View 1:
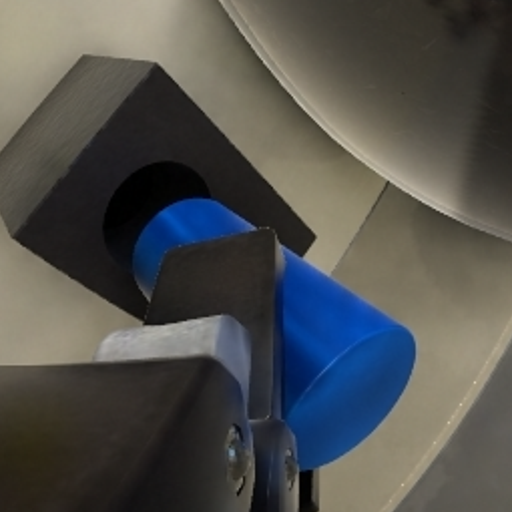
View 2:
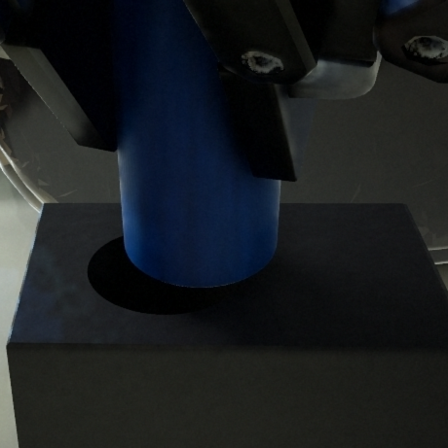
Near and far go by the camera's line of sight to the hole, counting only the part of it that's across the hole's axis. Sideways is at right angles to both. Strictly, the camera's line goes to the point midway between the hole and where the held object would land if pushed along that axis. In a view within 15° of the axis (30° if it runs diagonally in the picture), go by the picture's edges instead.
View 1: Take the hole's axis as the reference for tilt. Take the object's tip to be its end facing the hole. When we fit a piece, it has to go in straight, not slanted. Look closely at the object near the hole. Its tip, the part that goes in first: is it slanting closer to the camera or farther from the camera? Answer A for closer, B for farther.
B
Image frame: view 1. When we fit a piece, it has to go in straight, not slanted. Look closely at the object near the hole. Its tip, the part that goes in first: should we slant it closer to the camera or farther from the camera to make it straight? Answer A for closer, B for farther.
A
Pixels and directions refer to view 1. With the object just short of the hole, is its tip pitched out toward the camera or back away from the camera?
Back away from the camera
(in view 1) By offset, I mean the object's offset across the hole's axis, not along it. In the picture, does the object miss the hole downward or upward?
It misses downward in the picture.
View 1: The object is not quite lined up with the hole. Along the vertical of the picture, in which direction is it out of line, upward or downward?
Downward
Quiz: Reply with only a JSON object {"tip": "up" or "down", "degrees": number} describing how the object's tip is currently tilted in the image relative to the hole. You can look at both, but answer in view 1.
{"tip": "up", "degrees": 4}
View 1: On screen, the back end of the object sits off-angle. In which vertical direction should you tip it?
Up
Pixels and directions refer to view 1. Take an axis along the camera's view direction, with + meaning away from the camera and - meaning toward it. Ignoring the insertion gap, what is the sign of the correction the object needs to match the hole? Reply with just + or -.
-
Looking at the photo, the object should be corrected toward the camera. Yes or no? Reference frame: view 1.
Yes
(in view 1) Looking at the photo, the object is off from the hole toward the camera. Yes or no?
No
